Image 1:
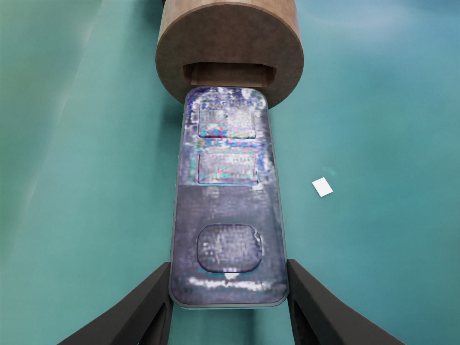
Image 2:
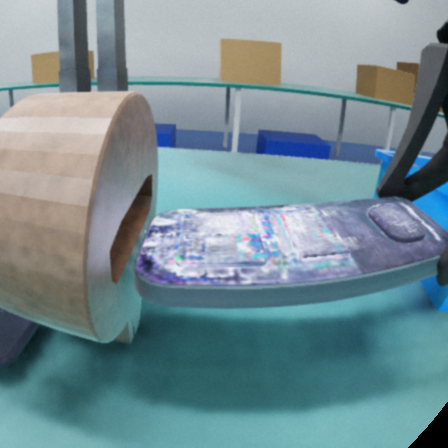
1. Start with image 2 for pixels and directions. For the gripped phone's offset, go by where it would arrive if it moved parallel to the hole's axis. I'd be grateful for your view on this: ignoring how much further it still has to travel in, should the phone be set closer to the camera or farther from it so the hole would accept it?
closer
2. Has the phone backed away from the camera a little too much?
Yes
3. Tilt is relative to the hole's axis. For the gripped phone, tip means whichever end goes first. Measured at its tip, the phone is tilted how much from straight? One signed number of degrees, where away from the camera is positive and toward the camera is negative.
+2°
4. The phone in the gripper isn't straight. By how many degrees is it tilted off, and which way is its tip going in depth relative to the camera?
2°, tip away from the camera
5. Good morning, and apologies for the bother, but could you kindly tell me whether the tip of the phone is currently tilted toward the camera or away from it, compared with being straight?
Away
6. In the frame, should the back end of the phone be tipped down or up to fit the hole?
down
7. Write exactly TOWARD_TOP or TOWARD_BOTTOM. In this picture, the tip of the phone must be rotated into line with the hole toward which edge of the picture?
TOWARD_TOP
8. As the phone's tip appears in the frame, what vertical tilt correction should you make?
Tip tilted up
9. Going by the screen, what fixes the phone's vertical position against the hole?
Bring it higher
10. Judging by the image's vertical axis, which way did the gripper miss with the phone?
Down
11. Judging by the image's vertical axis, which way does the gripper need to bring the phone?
Up
